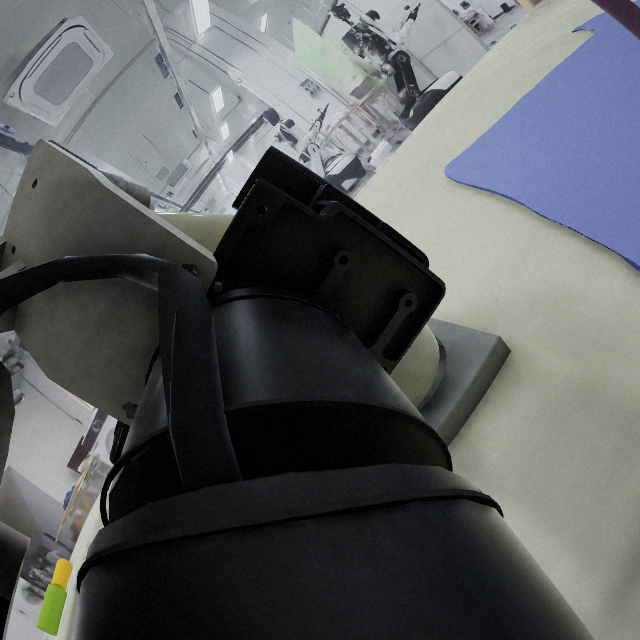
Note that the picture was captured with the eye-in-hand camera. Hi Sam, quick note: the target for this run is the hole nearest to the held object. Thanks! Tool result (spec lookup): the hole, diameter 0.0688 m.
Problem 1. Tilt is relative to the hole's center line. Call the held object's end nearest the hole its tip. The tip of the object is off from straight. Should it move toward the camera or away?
away
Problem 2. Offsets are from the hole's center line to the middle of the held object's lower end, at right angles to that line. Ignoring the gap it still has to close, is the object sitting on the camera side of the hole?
Yes
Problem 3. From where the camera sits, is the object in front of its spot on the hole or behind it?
in front
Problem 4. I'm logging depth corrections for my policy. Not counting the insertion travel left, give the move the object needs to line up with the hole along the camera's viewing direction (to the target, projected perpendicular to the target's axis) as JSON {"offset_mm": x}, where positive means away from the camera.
{"offset_mm": 13.3}
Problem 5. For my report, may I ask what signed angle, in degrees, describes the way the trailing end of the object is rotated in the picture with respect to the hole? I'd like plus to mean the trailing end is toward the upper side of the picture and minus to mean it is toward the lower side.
-9°
